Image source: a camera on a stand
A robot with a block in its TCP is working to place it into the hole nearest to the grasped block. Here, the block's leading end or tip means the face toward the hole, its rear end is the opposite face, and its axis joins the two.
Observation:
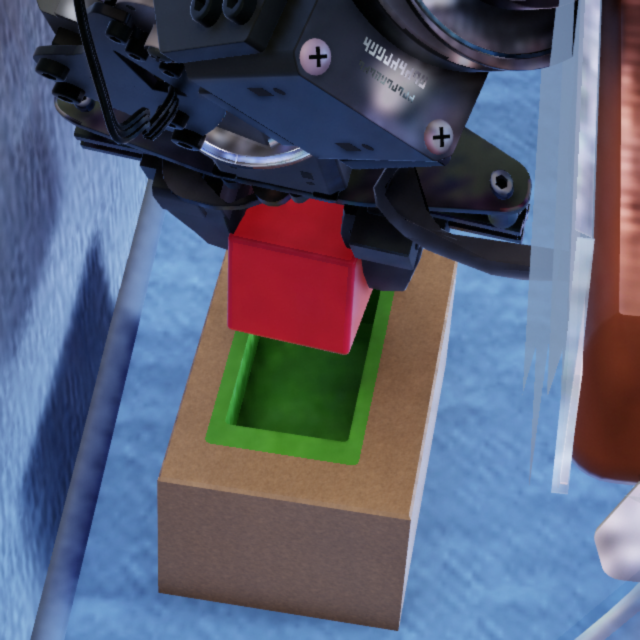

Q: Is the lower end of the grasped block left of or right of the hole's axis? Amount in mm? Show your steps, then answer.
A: Leading end at (320, 259), hole at (307, 347)
Gap along the axis ≈ 29.7 mm
Pushed straight in, it lands at (315, 347)
Its miss has a component of 8.2 px right
Scale that way ≈ 3.97 px/mm
Offset = 8.2 / 3.97 = 2.1 mm
Answer: 2.1 mm right
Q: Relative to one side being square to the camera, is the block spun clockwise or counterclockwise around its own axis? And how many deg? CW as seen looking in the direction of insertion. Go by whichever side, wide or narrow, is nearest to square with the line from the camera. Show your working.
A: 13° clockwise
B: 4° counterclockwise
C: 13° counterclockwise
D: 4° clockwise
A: Across its leading end, its midline runs from (261, 247) to (379, 272)
Square to the camera, that would run from (259, 256) to (381, 262)
So it's rolled about 13° clockwise
Answer: A
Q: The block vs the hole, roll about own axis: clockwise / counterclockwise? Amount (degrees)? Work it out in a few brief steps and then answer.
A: Across its leading end, its midline runs from (261, 247) to (379, 272)
Matched to the hole, that would run from (260, 251) to (381, 268)
So it's rolled about 6° clockwise
Answer: 6° clockwise
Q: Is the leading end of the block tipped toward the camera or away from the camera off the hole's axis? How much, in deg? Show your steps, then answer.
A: Leading end at (320, 259)
10 mm back along its center line: (322, 229)
If it were straight, that would be at (322, 228)
The difference has a component of 0.6 px toward the camera
At about 2.76 px/mm, that's 0.6 / 2.76 = 0.2 mm
Its rear end leans asin(0.2 / 10) = 1° that way, so its leading end points away from the camera
Answer: 1° away
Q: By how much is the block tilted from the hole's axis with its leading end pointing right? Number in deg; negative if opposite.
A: 0
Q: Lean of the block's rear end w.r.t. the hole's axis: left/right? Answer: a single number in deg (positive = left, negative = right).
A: 0
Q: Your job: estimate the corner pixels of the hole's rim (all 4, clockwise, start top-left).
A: (269, 259), (383, 276), (347, 442), (224, 423)
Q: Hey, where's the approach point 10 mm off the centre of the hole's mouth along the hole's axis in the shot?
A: (308, 318)
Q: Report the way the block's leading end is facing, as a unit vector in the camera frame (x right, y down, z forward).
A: [-0.04, 0.71, 0.71]
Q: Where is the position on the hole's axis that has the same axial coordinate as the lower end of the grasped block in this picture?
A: (312, 259)
